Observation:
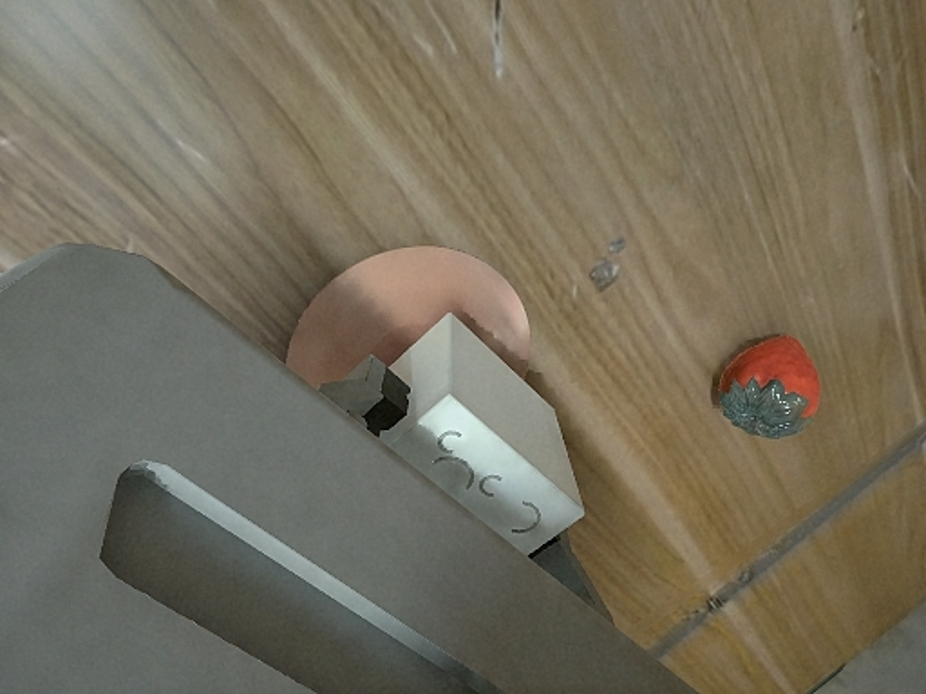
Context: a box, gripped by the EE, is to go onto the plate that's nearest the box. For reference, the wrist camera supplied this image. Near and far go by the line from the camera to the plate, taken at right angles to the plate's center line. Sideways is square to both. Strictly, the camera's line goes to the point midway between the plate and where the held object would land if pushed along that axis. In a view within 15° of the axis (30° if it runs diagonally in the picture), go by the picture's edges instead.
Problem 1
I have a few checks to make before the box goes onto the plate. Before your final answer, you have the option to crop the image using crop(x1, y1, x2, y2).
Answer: crop(270, 200, 630, 560)
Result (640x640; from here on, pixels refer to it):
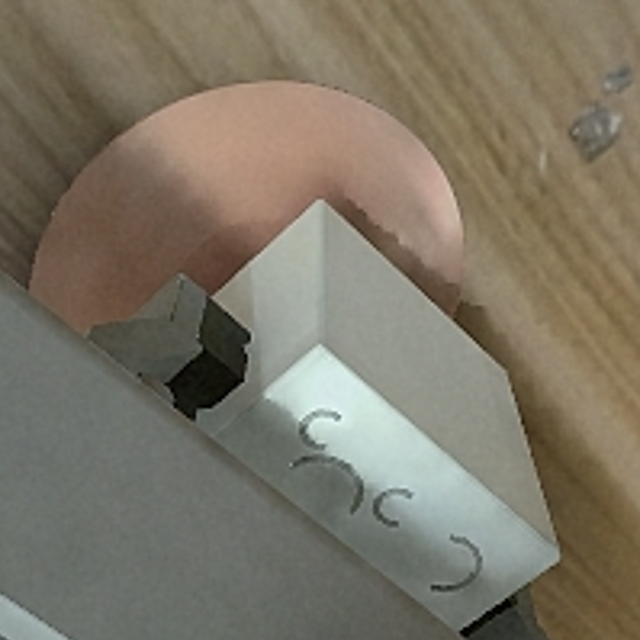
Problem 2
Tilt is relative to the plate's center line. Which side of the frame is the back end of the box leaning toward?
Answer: Left
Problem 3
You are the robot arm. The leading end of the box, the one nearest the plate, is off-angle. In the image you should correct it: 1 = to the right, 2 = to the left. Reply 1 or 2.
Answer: 2
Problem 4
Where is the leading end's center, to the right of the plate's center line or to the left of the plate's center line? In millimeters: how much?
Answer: right, 2.8 mm
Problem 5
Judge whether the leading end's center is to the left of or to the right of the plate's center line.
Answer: right
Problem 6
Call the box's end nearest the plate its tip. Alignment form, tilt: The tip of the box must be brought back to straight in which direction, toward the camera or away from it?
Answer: The tip must be brought back 9° toward the camera.
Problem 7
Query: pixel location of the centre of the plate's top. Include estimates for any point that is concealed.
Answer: [273, 319]
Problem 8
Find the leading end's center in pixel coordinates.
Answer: [319, 370]
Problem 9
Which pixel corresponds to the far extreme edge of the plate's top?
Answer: [327, 408]
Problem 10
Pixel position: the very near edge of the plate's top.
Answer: [212, 217]
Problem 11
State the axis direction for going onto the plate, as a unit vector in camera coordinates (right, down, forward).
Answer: [-0.33, -0.42, 0.84]
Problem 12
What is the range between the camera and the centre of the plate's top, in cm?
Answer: 22.2 cm
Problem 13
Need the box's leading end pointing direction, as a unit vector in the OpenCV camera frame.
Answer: [-0.02, -0.43, 0.90]
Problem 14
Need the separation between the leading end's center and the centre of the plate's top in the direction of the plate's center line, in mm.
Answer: 23.0 mm
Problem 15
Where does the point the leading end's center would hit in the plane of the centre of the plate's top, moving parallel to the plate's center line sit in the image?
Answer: [286, 315]
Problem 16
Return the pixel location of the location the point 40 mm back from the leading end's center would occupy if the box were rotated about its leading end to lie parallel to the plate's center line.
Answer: [396, 496]
